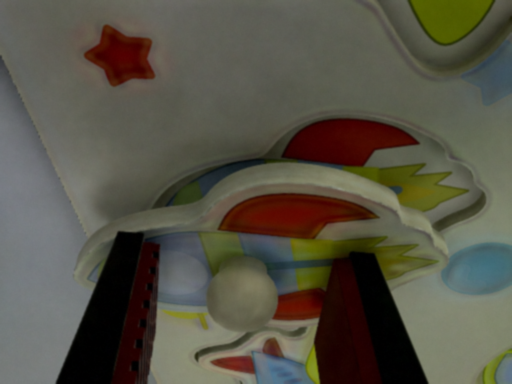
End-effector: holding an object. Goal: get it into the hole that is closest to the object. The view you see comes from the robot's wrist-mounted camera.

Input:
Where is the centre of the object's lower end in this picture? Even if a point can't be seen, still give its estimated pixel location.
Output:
[259, 247]
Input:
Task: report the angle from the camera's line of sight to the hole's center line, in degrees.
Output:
44°
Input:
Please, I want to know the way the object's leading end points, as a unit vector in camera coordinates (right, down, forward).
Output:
[0.02, -0.75, 0.66]
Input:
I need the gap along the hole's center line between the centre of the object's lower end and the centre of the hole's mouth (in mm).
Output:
14.6 mm
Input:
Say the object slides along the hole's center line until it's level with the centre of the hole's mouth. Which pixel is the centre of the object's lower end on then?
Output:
[260, 196]
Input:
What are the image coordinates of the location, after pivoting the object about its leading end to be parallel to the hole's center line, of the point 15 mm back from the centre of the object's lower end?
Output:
[258, 311]
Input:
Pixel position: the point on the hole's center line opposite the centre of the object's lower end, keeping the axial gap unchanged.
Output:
[319, 260]
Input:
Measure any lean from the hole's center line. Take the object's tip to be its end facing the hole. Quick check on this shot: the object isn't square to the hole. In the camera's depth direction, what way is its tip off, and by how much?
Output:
Toward the camera, 6°
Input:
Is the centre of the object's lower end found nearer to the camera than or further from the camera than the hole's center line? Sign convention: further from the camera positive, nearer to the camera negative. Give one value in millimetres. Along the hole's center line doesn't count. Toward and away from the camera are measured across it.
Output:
-4.2
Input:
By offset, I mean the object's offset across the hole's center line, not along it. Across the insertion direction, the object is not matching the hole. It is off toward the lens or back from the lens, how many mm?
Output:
Toward the lens, 4.2 mm.
